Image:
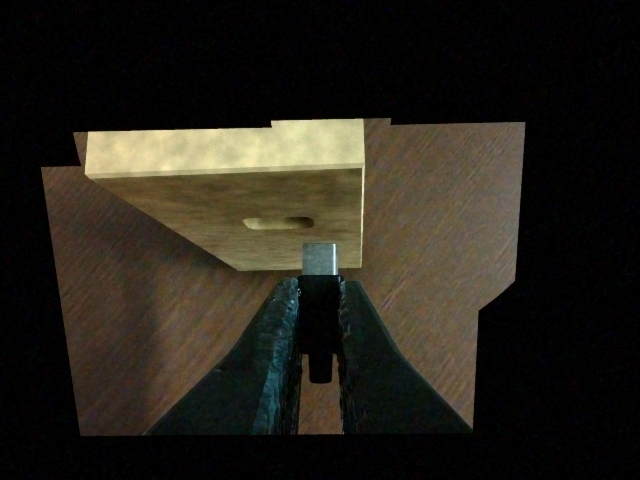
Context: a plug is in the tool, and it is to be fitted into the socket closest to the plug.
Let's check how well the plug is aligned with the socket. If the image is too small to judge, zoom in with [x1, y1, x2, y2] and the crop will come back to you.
[170, 170, 470, 470]
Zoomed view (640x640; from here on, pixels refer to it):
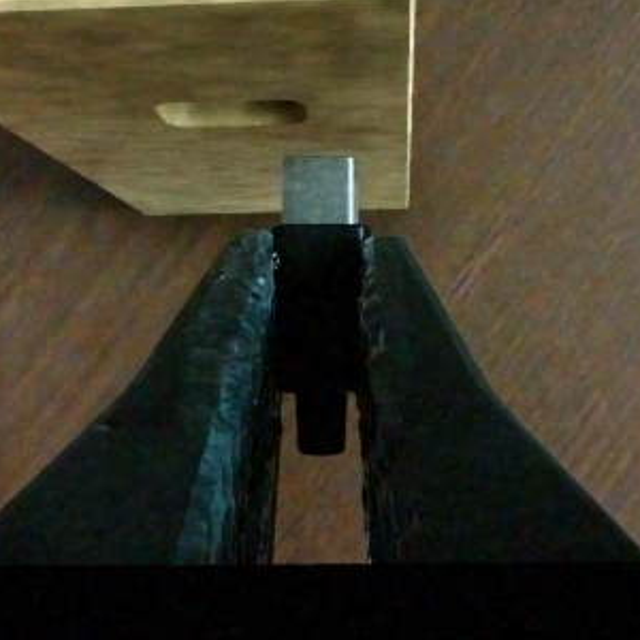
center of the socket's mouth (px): (233, 113)
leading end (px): (319, 156)
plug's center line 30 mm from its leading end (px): (321, 438)
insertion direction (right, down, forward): [-0.01, -0.98, 0.20]
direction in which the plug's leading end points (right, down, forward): [-0.01, -0.99, 0.13]
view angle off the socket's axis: 76°
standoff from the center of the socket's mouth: 4.3 mm
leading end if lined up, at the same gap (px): (233, 153)
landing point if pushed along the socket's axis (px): (319, 118)

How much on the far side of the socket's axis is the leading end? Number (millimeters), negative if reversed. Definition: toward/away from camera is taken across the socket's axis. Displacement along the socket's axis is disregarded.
2.2

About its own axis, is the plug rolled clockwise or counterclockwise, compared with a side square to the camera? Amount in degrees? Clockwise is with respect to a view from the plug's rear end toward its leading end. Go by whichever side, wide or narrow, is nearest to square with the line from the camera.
clockwise, 3°

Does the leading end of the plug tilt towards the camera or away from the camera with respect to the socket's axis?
towards

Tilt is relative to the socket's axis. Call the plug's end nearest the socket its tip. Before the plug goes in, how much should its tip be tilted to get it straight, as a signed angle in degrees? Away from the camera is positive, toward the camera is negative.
+4°

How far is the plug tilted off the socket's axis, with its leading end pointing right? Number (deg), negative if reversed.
0

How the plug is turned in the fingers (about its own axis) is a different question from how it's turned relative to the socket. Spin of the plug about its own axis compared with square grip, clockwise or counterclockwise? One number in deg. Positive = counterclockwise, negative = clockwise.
-4
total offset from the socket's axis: 9.6 mm
